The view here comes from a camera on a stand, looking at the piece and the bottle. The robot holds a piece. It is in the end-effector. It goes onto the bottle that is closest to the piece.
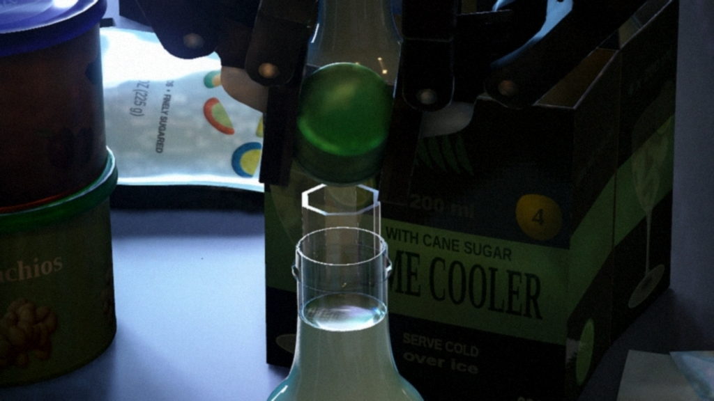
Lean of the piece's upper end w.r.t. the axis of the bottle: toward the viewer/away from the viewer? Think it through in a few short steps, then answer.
If it were straight, the piece would be seen about 67° from end-on
It's seen about 24° from end-on
Its upper end leans 67 - 24 = 43° toward the viewer, so its lower end points away from the viewer
So: toward
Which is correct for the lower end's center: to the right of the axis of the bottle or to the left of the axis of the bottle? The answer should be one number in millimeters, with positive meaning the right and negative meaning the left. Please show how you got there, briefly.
Lower end at [340, 140], bottle at [340, 198]
Gap along the axis ≈ 15.8 mm
Pushed straight on, it lands at [341, 198]
Its miss has a component of 0.7 px to the right
Scale that way ≈ 4.02 px/mm
Offset = 0.7 / 4.02 = 0.2 mm
So: 0.2
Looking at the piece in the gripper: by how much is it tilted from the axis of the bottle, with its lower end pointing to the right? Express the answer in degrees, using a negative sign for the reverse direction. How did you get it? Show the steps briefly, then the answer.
Lower end at [340, 140]
20 mm back along its center line: [345, 106]
If it were straight, that would be at [339, 65]
The difference has a component of 5.3 px to the right
At about 4.13 px/mm, that's 5.3 / 4.13 = 1.3 mm
Its upper end leans asin(1.3 / 20) = 4° that way, so its lower end points to the left
So: -4
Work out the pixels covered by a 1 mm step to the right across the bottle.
4.0
